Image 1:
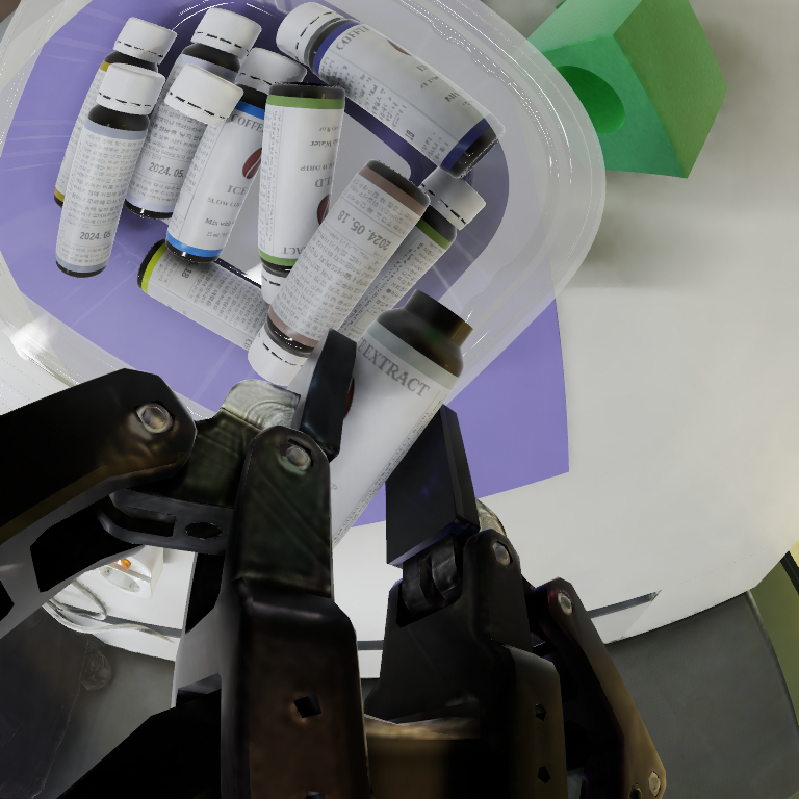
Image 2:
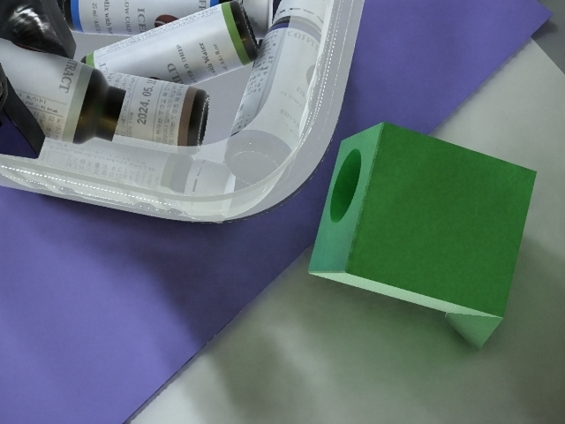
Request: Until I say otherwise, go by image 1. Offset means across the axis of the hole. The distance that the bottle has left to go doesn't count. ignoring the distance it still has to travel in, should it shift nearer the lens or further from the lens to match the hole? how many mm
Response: further from the lens, 2.4 mm
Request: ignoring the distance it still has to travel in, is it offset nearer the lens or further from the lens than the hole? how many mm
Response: nearer the lens, 2.4 mm
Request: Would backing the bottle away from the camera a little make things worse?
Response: No
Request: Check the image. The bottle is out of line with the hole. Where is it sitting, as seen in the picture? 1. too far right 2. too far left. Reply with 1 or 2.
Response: 1
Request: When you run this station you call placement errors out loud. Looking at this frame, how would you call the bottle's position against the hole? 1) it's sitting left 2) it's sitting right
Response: 2
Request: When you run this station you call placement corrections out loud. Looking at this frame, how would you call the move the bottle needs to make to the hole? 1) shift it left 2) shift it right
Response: 1
